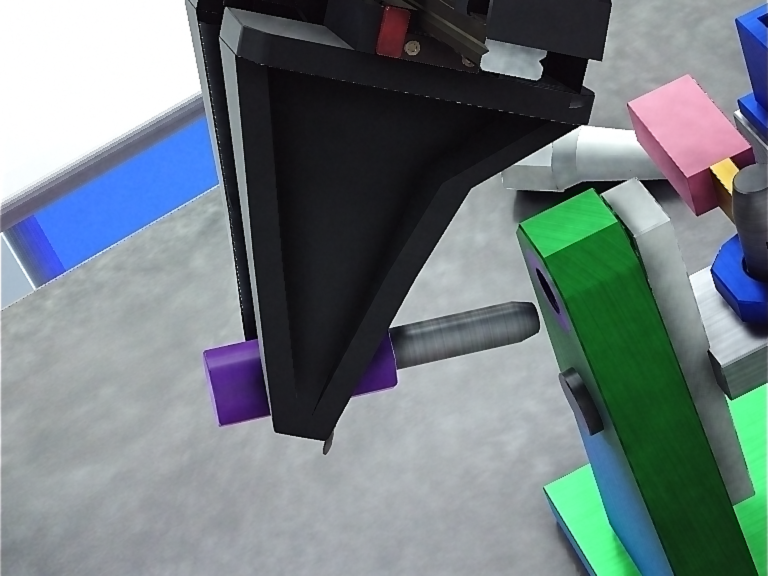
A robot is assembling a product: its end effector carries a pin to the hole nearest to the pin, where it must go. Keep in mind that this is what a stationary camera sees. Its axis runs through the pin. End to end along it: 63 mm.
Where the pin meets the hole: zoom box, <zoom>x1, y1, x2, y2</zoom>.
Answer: <zoom>360, 220, 590, 450</zoom>
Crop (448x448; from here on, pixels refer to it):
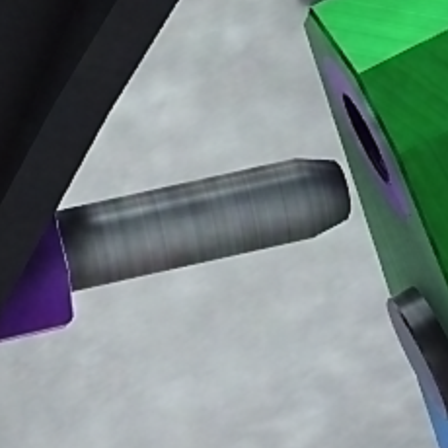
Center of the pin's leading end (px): (342, 189)
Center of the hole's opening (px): (367, 138)
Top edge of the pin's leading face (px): (335, 156)
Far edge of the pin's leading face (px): (335, 191)
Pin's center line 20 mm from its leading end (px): (144, 233)
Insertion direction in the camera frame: [0.89, -0.46, 0.06]
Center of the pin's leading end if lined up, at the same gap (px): (328, 158)
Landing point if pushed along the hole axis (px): (381, 169)

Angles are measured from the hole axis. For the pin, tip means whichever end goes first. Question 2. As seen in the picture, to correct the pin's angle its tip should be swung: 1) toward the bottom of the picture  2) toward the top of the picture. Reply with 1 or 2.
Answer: 2

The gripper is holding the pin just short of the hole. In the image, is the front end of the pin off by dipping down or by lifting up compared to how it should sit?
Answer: down

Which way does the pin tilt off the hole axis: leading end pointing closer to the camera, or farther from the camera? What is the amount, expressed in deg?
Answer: 5.7° farther

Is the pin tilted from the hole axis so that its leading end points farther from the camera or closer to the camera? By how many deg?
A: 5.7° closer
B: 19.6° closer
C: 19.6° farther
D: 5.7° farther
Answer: D
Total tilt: 15.7°
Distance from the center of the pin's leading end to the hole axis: 3.6 mm
